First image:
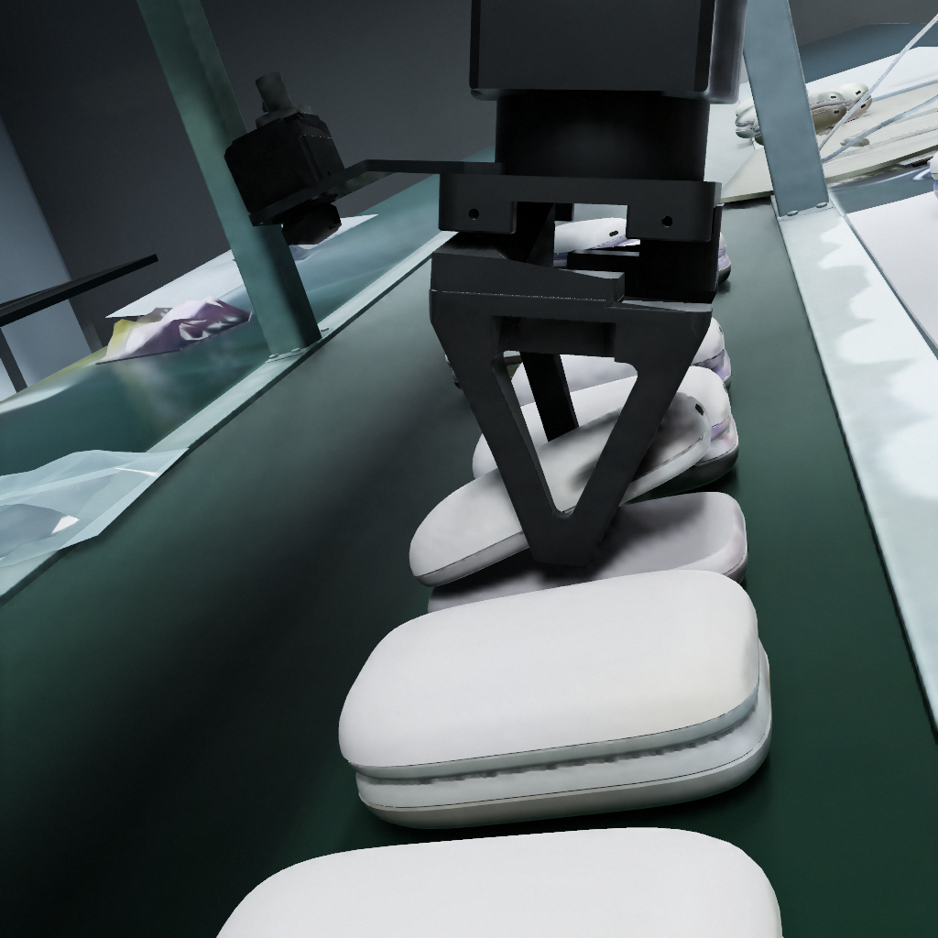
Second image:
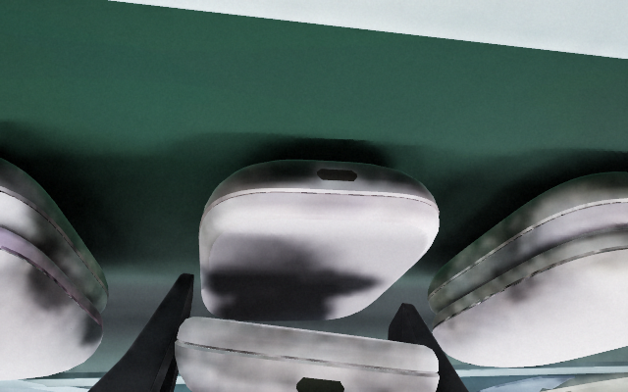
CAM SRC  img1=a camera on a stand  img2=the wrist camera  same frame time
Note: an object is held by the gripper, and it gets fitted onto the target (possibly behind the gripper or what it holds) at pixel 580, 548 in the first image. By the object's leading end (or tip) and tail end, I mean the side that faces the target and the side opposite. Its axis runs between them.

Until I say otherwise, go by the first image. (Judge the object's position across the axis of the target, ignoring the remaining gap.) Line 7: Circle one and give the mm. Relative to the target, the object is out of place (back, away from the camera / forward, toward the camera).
Back, away from the camera, 2.7 mm
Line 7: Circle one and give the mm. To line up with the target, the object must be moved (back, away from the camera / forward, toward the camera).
Forward, toward the camera, 2.7 mm
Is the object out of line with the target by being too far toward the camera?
No
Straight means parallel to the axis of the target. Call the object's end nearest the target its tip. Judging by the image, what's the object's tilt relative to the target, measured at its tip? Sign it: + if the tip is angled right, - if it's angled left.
11.3°
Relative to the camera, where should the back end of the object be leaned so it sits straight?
Toward the camera
